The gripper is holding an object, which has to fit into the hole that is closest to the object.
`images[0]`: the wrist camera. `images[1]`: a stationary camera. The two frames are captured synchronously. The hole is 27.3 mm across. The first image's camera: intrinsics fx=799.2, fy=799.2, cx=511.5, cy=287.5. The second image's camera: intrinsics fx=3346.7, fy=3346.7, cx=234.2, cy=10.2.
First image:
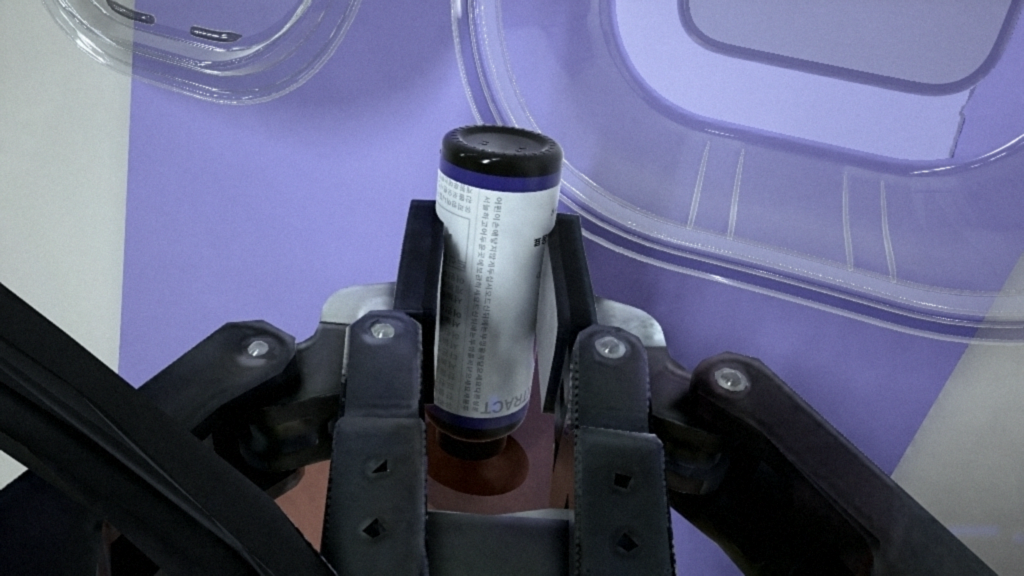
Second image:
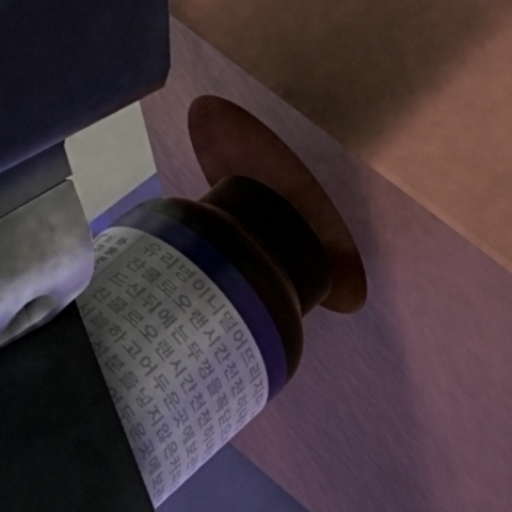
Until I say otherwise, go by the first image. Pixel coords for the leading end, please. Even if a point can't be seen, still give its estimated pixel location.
(471, 438)
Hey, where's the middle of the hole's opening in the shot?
(471, 453)
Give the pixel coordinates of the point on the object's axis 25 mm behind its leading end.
(481, 343)
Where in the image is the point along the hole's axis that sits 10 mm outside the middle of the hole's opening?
(481, 418)
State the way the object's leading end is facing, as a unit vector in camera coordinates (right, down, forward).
[-0.11, 0.89, 0.43]
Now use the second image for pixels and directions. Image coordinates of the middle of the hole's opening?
(275, 205)
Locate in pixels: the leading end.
(273, 239)
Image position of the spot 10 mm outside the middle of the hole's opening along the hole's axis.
(202, 262)
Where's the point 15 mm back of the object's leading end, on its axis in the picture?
(173, 328)
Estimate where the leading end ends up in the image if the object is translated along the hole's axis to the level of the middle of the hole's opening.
(290, 225)
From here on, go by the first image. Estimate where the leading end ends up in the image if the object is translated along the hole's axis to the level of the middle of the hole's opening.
(468, 446)
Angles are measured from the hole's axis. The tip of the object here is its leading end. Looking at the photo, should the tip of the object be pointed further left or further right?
It should be pointed further left.
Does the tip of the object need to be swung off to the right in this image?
No.
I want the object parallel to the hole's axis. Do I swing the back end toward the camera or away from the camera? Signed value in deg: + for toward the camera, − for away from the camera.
-1.1
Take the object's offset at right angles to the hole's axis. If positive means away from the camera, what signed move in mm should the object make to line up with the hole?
-2.3 mm
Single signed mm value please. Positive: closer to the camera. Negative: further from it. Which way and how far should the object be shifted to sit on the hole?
2.3
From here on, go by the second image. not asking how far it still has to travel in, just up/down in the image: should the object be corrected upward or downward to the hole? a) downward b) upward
b
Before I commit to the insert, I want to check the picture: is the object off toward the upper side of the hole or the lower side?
It's off toward the lower side in the picture.
